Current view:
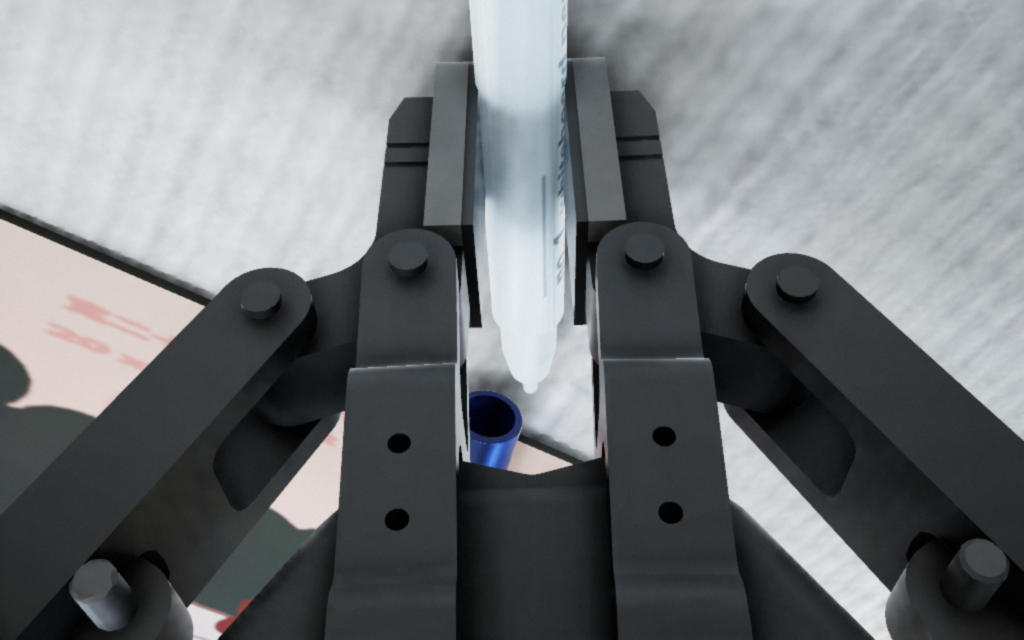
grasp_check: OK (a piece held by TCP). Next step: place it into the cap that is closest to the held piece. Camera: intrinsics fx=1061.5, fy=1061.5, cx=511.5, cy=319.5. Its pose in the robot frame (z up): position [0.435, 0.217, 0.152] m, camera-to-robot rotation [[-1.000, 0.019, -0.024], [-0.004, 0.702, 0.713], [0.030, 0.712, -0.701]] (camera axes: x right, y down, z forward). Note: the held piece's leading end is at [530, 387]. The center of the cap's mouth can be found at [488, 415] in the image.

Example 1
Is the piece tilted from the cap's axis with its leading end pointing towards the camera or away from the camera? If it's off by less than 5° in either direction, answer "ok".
away

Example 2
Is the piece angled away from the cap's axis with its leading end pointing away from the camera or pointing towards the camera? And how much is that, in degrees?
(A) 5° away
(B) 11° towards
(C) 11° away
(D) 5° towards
C

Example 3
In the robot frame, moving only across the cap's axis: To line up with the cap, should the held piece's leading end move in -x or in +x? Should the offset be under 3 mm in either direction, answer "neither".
+x

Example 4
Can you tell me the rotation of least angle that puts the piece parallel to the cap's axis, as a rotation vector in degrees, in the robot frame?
[8, -1, -13]

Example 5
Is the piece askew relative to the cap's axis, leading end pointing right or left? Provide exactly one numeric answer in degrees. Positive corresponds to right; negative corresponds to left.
11

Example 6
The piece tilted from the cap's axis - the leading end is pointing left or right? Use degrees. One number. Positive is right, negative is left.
11

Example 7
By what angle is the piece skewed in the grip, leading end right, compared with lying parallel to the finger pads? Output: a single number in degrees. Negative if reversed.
0

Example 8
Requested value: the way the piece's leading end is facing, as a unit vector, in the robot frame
[-0.04, 0.99, -0.11]

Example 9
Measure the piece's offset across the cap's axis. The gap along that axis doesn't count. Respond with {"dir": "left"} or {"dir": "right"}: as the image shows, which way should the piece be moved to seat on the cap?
{"dir": "left"}

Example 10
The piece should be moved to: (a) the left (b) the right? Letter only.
a

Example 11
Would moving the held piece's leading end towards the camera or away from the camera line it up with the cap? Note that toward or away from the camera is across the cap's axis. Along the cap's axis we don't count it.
towards

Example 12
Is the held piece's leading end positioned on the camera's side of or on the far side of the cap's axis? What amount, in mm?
5.5 mm to the far side

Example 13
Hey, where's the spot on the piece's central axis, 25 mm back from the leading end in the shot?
[528, 313]

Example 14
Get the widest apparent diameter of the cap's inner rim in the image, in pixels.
55

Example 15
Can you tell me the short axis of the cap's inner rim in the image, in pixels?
41

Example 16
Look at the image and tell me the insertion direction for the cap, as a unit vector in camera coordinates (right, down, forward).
[-0.20, 0.71, 0.68]

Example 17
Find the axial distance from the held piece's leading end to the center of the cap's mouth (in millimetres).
6.0

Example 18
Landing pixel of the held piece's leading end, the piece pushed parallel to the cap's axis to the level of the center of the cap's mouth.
[524, 406]
